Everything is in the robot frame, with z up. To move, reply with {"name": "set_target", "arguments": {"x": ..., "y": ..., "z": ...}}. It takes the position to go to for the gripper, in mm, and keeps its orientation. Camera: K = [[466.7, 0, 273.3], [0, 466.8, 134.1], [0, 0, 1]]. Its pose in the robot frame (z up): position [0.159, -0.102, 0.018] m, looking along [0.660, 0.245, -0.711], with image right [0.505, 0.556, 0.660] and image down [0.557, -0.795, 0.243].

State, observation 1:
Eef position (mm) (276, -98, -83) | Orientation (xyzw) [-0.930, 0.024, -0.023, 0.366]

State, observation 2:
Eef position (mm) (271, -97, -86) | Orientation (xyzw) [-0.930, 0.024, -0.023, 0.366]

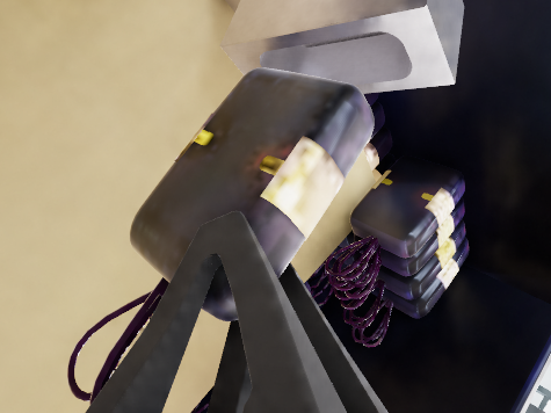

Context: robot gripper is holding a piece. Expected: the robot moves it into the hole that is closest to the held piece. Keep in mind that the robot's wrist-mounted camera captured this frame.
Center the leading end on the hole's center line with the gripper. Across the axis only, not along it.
{"name": "set_target", "arguments": {"x": 274, "y": -96, "z": -84}}
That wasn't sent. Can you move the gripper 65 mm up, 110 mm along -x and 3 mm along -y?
{"name": "set_target", "arguments": {"x": 161, "y": -100, "z": -21}}
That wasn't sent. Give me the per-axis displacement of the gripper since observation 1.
(-5, 1, -3)
